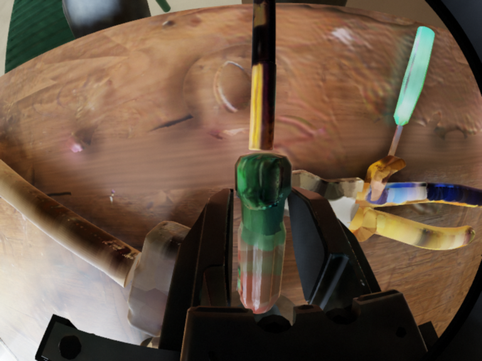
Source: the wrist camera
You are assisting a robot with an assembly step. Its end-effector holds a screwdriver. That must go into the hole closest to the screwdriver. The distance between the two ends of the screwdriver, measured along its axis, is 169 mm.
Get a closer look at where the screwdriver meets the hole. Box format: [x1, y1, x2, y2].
[150, 161, 350, 361]
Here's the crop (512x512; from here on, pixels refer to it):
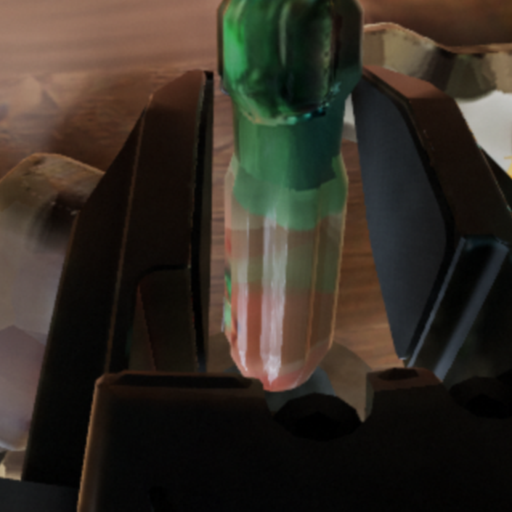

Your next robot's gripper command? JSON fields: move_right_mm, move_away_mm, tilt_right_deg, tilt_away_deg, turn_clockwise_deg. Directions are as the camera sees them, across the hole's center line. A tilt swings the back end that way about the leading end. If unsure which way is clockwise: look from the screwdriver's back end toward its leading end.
{"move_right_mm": 0.6, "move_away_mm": -0.5, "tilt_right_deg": 3, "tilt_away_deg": 0, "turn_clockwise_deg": 0}
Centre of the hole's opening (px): x=275, y=392
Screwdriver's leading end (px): x=276, y=369
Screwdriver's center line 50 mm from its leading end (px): x=288, y=165
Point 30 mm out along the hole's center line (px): x=291, y=289
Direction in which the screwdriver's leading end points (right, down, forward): [-0.01, 0.97, 0.23]
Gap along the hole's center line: 7.0 mm
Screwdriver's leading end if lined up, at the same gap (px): x=279, y=371
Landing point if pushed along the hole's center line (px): x=273, y=391
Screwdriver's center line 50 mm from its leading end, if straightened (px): x=304, y=165
